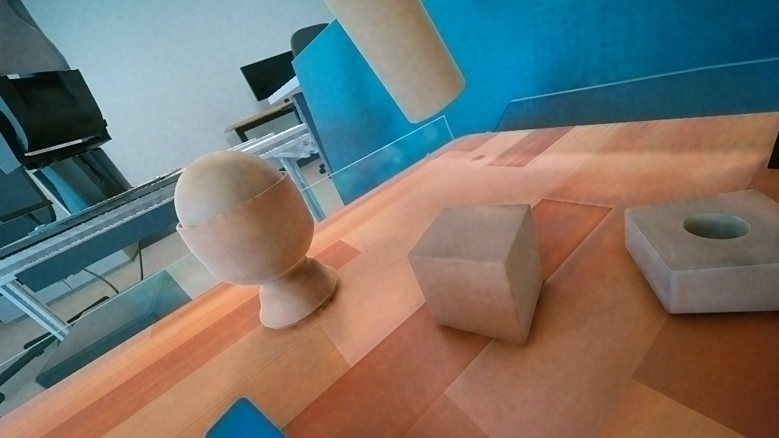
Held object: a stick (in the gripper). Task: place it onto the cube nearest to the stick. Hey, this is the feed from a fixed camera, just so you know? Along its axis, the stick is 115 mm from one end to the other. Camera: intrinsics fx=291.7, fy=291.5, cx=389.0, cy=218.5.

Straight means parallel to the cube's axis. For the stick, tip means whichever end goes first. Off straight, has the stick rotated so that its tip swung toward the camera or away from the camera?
Away from the camera

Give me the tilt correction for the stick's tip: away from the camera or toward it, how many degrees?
Toward the camera, 9°

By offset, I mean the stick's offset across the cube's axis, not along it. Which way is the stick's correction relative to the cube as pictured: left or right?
Left

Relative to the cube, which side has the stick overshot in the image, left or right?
Right

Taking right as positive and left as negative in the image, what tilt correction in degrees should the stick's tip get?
-15°

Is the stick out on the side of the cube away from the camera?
No

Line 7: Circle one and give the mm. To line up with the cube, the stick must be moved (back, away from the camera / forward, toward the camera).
Back, away from the camera, 2.0 mm

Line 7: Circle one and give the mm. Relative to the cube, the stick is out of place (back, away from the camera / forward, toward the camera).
Forward, toward the camera, 2.0 mm
